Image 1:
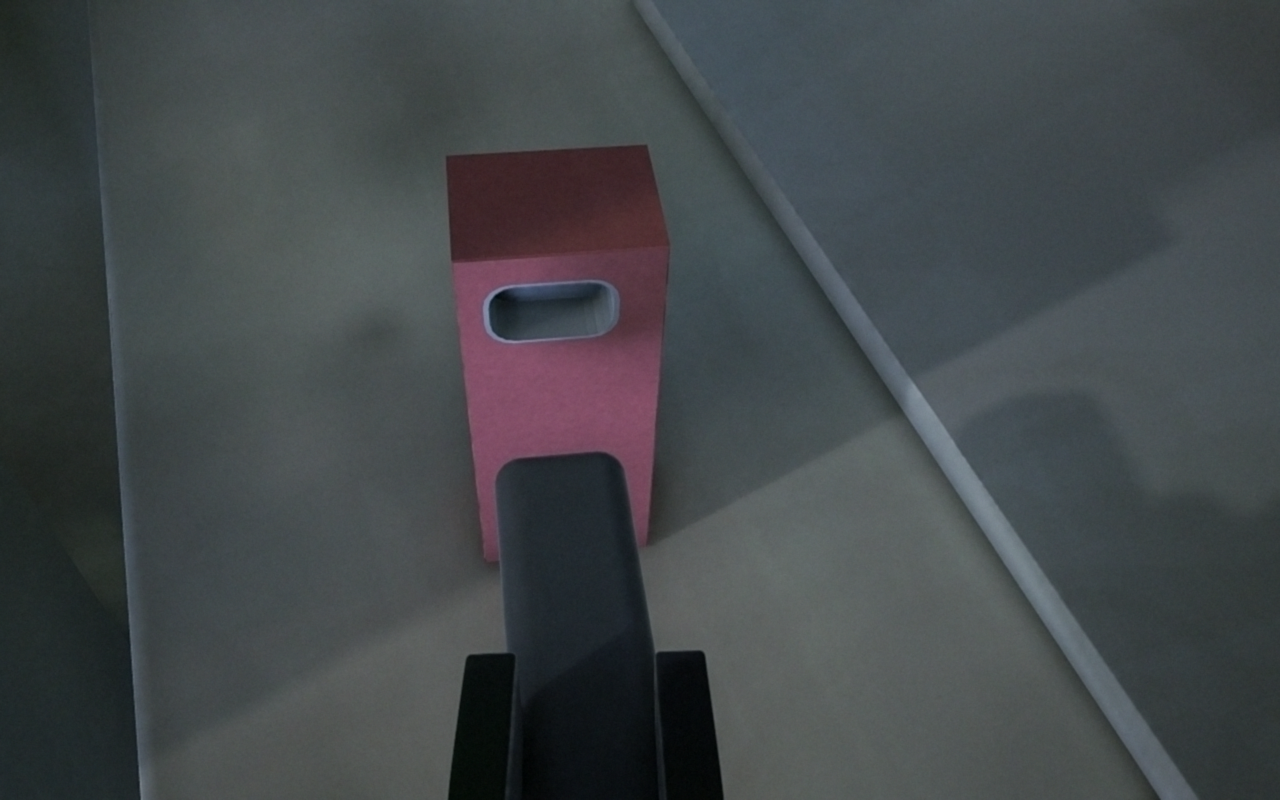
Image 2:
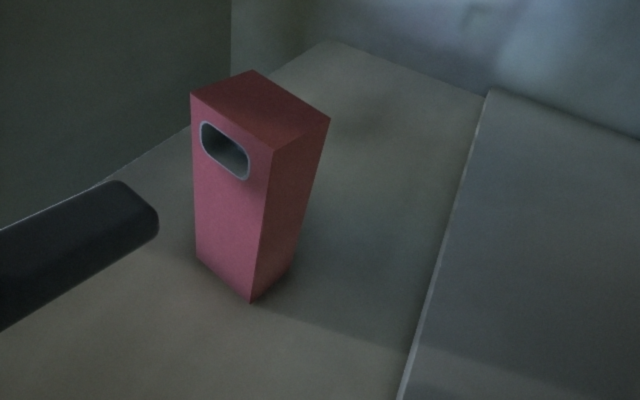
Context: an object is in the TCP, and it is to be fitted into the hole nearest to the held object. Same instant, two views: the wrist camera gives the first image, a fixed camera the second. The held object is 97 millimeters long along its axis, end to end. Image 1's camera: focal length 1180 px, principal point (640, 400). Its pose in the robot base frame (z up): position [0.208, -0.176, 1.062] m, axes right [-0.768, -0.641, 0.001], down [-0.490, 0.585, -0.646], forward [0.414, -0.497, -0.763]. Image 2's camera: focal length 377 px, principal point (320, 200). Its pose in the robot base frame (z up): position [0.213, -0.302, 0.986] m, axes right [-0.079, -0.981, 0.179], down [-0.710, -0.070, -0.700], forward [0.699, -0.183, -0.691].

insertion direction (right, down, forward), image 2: [0.60, -0.48, 0.64]
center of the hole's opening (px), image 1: (552, 312)
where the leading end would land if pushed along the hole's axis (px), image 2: (219, 162)
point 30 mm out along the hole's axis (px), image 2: (153, 187)
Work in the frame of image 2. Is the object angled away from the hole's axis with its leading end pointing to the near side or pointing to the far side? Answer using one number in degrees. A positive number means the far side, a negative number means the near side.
1
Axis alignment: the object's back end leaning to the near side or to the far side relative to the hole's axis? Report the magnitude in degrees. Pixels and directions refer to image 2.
near side, 1 degree
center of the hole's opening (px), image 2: (223, 150)
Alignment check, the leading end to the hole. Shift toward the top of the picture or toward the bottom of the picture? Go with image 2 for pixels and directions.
up
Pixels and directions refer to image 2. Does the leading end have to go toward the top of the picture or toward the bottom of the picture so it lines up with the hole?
up
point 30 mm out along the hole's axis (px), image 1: (566, 428)
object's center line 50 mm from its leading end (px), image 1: (588, 715)
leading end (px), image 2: (142, 203)
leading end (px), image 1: (558, 467)
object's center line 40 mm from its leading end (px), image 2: (5, 276)
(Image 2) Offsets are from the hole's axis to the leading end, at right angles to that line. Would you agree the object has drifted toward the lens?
No
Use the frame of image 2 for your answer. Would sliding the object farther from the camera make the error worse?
Yes
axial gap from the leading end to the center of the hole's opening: 33.2 mm
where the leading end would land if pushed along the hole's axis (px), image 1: (542, 337)
